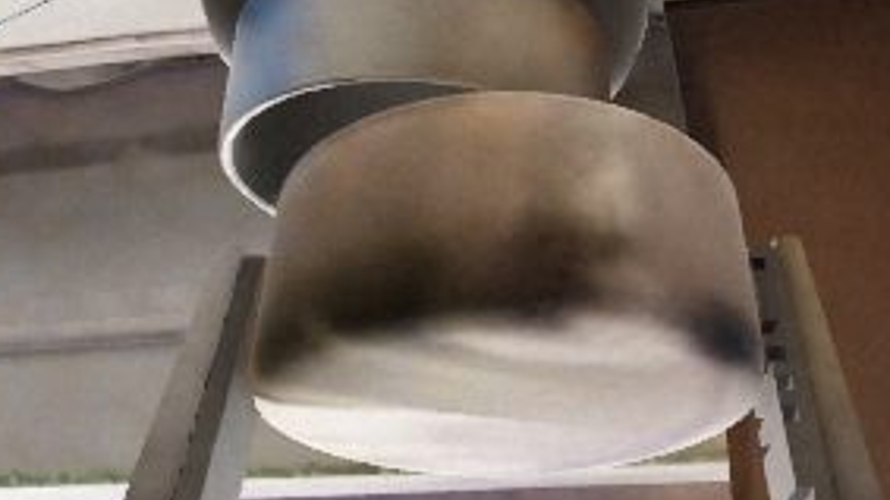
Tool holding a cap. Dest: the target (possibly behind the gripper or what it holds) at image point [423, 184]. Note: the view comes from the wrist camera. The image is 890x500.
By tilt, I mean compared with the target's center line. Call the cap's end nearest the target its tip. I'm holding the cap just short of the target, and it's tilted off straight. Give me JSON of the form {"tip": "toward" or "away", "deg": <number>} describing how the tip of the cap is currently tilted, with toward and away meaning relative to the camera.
{"tip": "away", "deg": 8}

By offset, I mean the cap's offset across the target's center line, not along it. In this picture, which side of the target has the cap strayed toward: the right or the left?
It has strayed toward the right.

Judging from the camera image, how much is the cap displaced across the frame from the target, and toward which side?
14 mm toward the right

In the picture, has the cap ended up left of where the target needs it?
No
